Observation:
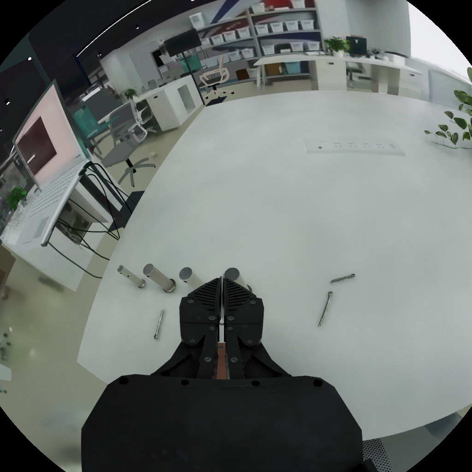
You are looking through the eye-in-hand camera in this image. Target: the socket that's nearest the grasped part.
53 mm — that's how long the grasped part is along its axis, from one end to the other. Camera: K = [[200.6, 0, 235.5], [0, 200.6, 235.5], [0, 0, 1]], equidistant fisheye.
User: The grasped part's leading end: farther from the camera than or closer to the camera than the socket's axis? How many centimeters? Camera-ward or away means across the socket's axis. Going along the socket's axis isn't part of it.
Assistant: Hard to tell from this view: somewhere between 0.40 cm closer and 0.80 cm farther. I'd look again from closer, or from another side.
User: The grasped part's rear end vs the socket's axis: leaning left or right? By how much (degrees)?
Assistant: 0°
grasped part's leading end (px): (221, 325)
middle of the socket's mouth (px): (219, 346)
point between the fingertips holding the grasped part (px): (222, 291)
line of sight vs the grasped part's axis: 75°
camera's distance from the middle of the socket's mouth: 21.8 cm
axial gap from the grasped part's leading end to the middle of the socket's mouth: 2.48 cm
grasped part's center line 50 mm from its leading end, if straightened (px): (222, 276)
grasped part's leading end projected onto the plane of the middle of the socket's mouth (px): (221, 347)
